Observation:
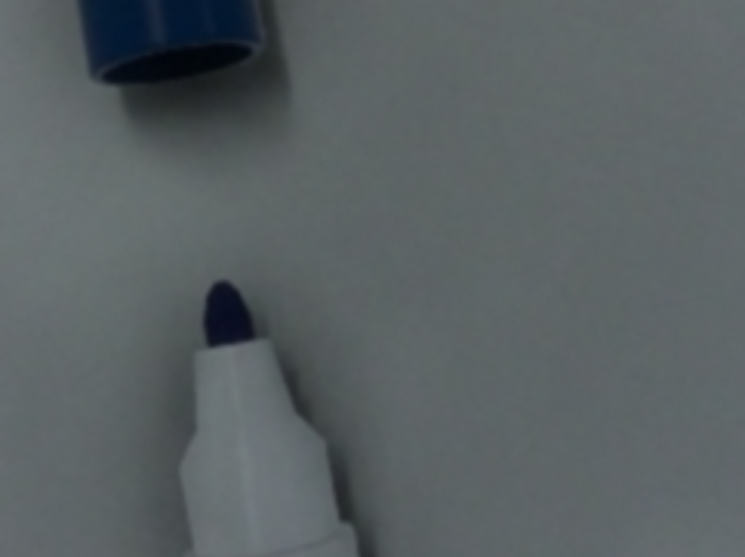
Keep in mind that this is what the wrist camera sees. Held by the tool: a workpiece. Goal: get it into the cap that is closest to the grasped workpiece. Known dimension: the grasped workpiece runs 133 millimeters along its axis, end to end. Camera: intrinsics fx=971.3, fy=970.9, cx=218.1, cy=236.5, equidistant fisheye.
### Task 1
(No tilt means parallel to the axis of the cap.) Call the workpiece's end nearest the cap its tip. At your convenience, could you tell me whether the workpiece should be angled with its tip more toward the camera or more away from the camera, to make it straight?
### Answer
Toward

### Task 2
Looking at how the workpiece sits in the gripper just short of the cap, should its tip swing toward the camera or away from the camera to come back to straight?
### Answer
Its tip should swing 7° toward the camera.
